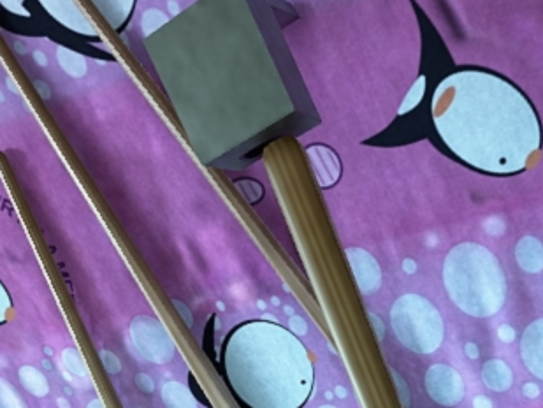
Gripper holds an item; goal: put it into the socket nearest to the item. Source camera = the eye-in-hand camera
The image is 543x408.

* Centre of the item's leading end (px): (278, 142)
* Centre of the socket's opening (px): (265, 147)
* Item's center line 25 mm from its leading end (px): (317, 239)
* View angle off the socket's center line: 75 deg
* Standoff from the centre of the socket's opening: 1.7 mm
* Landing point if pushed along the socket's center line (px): (275, 135)
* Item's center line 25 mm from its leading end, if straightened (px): (323, 239)

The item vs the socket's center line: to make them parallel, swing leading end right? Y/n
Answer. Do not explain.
No

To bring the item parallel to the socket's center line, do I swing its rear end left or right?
Right

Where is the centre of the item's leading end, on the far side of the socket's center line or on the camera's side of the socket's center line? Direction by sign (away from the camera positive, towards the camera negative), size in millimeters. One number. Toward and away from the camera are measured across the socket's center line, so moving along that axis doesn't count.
-5.0

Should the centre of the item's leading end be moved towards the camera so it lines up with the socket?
No

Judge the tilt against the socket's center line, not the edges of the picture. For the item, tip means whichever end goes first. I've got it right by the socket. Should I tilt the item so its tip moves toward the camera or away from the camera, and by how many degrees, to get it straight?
Tip toward the camera, 8°

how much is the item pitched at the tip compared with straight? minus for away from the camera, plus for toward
-8°
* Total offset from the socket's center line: 6.0 mm
